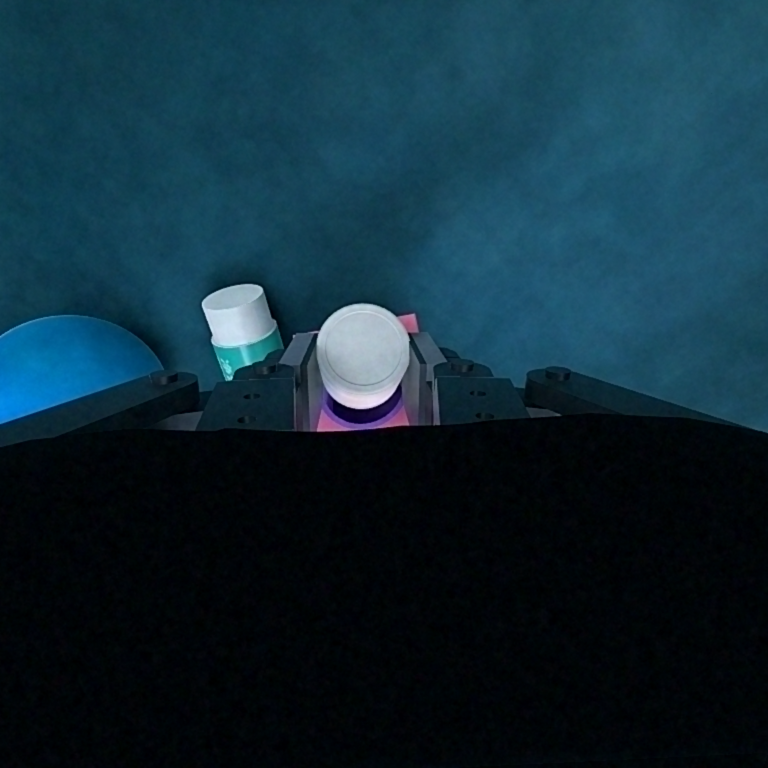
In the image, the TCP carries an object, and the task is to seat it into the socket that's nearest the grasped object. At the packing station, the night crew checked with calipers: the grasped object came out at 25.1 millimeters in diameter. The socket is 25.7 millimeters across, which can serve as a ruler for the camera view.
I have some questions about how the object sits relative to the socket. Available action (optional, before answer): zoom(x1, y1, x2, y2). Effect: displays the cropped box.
zoom(280, 260, 480, 460)
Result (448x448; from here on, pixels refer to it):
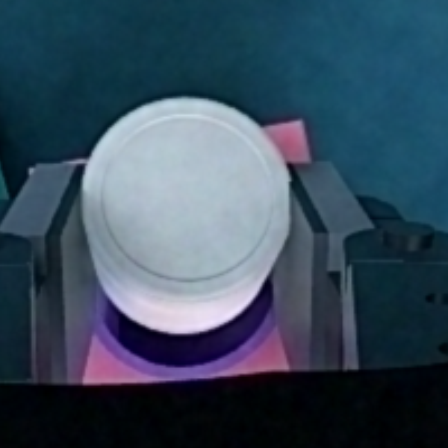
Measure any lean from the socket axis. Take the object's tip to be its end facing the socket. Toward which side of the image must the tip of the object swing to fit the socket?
Right
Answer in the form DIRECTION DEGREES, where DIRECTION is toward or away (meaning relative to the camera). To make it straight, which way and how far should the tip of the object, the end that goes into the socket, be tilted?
toward 17
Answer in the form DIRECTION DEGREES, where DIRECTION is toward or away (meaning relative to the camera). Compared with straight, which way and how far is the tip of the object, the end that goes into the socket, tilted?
away 17
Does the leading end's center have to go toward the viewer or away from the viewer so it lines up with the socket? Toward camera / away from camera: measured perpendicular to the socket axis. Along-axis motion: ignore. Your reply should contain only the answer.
Toward
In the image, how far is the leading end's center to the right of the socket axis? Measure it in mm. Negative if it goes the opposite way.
+1.2
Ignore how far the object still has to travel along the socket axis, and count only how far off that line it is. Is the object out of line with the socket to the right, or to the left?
right
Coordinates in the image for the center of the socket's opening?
(185, 282)
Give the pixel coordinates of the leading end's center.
(181, 245)
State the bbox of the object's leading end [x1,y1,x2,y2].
[91, 159, 270, 333]
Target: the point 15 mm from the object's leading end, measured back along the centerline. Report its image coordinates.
(185, 219)
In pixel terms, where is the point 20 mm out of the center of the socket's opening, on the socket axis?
(162, 215)
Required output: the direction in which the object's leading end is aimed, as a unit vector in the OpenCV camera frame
[-0.07, 0.19, 0.98]
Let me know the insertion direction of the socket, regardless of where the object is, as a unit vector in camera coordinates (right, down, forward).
[0.11, 0.42, 0.90]
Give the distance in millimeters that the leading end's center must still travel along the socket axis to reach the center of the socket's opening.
4.1 mm
